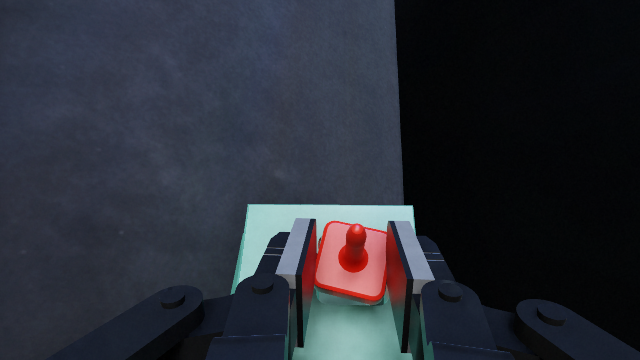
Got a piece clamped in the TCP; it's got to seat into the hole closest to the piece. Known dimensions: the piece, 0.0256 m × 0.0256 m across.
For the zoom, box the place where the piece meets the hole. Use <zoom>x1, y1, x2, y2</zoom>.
<zoom>270, 190, 440, 360</zoom>
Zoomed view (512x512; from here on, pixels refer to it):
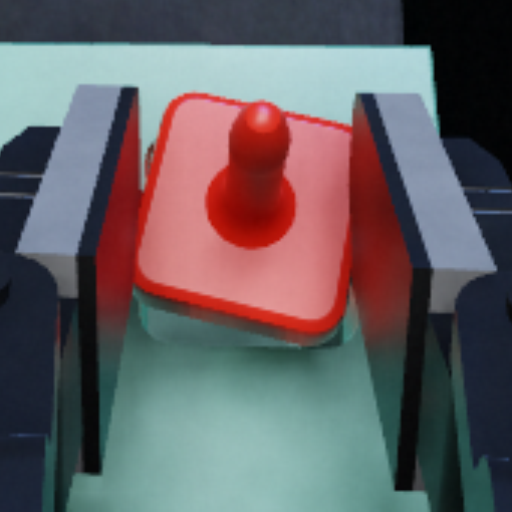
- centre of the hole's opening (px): (248, 234)
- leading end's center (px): (248, 222)
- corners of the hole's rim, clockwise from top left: (145, 130), (350, 133), (361, 349), (137, 343)
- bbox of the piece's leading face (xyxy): [120, 104, 368, 355]
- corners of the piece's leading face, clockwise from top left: (171, 104), (368, 148), (335, 355), (120, 301)
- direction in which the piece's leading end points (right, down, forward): [0.04, 0.48, 0.88]
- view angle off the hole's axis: 14 degrees
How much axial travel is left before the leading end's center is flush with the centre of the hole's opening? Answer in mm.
Unclear when looking along the axis: probably 12 to 29 mm. A look from the side would settle it.
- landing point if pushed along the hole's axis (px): (244, 256)
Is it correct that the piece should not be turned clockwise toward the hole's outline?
Yes
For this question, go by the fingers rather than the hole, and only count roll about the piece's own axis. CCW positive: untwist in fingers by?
+11°
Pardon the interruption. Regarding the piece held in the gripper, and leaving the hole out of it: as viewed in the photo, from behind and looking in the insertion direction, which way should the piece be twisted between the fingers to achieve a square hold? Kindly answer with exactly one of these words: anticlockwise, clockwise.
anticlockwise
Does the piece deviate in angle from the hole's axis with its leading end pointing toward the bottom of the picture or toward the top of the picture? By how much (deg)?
down, 1 degree
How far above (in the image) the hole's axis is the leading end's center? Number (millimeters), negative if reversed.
-3.0
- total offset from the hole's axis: 3.1 mm
